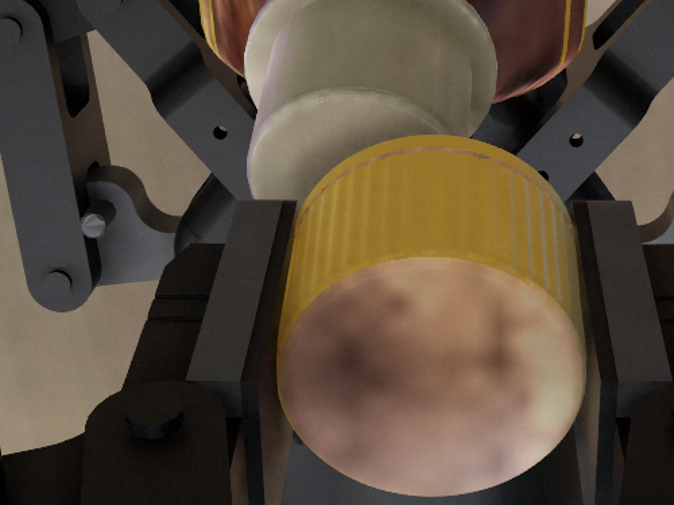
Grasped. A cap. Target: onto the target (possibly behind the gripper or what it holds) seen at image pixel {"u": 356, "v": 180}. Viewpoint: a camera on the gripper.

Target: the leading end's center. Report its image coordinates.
[434, 256]
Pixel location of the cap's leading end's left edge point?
[291, 243]
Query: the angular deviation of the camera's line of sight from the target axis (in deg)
40°
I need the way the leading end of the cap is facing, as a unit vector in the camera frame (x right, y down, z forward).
[0.00, -0.47, 0.88]
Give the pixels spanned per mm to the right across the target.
8.7
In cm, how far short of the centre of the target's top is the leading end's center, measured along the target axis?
0.80 cm
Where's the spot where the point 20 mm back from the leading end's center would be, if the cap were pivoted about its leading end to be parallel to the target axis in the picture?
[425, 388]
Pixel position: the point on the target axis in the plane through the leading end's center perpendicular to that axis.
[349, 226]
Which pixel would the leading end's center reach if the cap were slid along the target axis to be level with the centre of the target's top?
[437, 210]
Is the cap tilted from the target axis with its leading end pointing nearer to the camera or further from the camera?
Further
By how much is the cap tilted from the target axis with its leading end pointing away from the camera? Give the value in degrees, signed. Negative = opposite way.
8
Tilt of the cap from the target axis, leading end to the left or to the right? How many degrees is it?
Left, 1°
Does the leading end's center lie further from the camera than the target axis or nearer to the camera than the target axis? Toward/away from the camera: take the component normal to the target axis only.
Further
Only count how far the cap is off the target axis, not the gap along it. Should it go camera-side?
Yes.
